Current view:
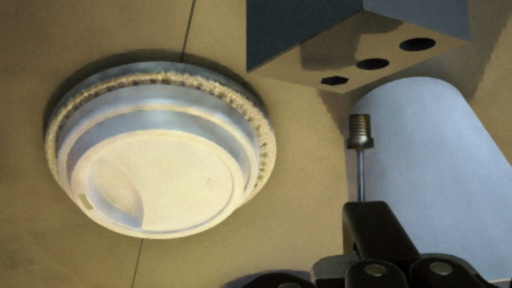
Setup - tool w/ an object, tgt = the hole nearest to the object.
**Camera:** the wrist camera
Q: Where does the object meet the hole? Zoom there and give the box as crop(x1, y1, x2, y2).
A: crop(250, 30, 440, 220)
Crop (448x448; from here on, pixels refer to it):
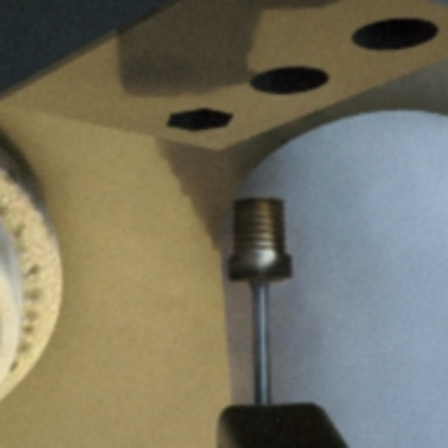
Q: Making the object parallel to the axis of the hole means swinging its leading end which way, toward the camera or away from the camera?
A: Away
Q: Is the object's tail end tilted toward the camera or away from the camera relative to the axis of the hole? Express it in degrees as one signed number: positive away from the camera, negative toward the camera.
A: 6
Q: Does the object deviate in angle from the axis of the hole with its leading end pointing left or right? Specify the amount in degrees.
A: Right, 1°
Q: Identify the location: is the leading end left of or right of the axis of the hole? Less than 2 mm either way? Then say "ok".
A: Left
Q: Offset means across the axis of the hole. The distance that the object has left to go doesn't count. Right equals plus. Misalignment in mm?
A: -4.4 mm
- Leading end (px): (258, 202)
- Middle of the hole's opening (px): (289, 80)
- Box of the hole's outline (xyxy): [249, 66, 329, 94]
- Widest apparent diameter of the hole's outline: 79 px
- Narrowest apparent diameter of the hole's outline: 27 px
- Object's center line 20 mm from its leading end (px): (262, 369)
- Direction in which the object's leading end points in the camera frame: [0.00, -0.99, 0.13]
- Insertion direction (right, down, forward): [0.00, -0.97, 0.23]
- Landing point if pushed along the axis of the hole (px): (252, 76)
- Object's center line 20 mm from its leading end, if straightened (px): (265, 367)
